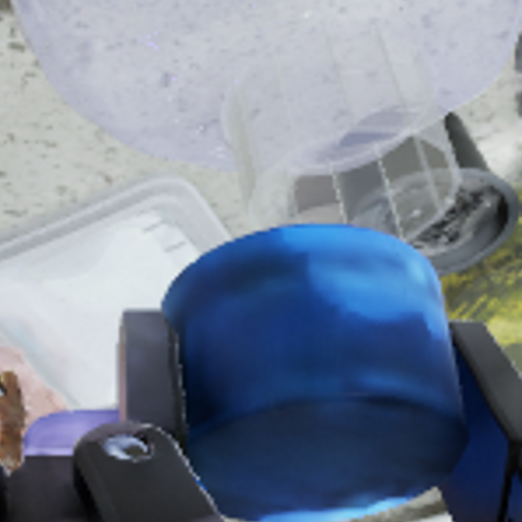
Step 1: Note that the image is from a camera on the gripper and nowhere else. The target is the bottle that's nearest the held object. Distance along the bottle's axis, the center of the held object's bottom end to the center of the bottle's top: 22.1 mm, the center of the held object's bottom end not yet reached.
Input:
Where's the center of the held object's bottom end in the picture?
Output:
(299, 303)

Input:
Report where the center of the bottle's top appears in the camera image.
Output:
(354, 198)

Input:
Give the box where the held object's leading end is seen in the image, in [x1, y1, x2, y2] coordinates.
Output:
[158, 218, 438, 373]

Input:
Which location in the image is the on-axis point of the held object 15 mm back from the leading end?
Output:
(310, 394)

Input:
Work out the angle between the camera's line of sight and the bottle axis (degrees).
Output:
54

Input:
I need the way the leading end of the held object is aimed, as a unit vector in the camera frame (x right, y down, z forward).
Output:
[0.01, -0.85, 0.53]

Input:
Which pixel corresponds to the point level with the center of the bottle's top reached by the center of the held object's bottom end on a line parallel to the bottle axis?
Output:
(273, 186)

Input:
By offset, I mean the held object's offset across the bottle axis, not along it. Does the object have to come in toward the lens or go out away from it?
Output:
out

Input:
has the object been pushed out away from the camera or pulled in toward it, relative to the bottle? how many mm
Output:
pulled in toward the camera, 8.3 mm

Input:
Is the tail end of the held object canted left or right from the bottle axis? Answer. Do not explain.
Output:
Left

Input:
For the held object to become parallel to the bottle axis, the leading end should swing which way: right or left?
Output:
Left

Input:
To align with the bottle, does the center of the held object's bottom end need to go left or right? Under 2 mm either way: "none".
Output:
Right
